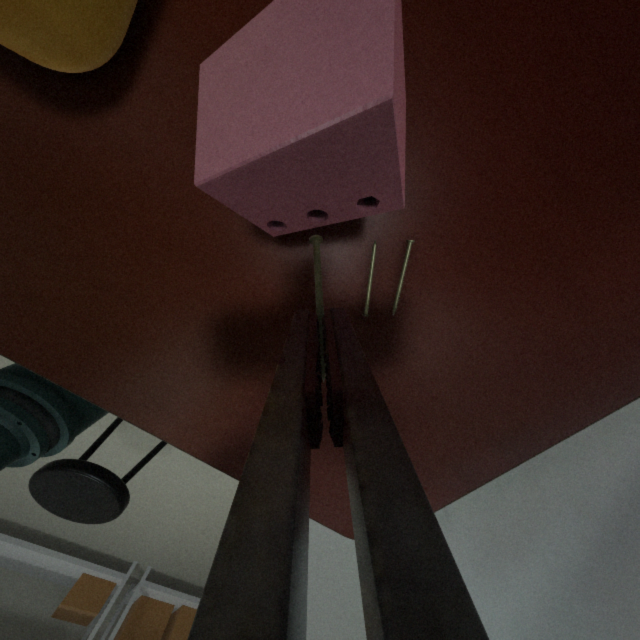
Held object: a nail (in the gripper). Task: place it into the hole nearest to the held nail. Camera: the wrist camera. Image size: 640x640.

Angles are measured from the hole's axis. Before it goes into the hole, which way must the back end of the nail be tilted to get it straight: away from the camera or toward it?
The back end must be tilted 10° away from the camera.
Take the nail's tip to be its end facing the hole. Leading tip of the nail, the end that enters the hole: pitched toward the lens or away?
Away
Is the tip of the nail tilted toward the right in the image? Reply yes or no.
no
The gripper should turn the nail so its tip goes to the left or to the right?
So the tip goes to the right.
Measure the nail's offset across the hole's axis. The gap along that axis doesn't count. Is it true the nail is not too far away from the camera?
Yes
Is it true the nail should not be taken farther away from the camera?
No
